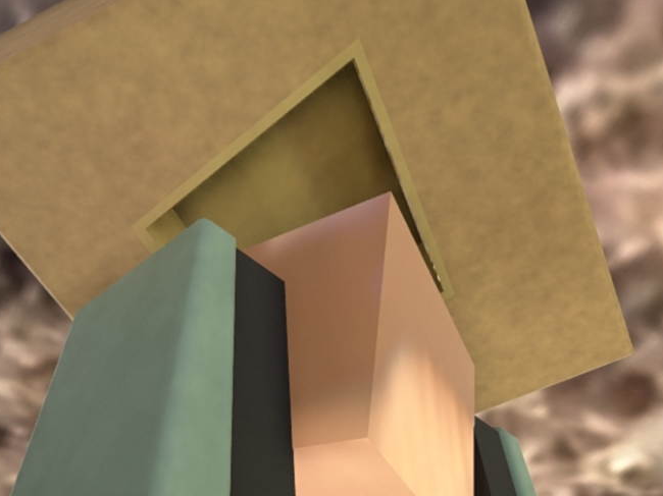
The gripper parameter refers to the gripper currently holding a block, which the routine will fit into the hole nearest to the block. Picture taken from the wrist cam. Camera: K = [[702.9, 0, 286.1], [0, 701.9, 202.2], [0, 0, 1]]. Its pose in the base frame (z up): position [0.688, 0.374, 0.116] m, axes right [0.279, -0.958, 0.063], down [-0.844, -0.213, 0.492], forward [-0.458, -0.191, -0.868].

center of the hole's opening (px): (305, 254)
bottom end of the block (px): (332, 320)
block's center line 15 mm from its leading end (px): (317, 427)
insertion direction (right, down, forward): [-0.06, -0.49, 0.87]
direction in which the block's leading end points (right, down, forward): [0.16, -0.77, 0.61]
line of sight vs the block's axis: 61°
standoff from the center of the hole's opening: 13.3 mm
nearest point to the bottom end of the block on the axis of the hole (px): (314, 310)
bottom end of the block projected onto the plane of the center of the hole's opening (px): (321, 264)

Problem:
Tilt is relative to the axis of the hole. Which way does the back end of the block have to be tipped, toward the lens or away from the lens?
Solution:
Toward the lens

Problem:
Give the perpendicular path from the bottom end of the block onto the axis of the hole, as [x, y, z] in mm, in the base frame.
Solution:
[1.1, 2.9, 0.0]

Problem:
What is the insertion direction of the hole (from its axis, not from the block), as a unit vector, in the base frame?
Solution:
[0.00, 0.00, -1.00]

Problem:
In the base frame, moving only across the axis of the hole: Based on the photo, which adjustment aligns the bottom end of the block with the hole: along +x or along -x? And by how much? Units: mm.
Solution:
1.1 mm +x

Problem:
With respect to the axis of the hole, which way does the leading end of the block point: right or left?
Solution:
right

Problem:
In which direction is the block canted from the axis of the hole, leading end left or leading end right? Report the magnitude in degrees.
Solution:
16° right

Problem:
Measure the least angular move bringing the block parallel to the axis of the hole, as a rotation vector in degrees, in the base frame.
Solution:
[6, 25, 0]

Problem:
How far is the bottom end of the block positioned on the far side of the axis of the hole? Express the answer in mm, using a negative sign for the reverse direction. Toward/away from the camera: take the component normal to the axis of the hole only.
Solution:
2.3
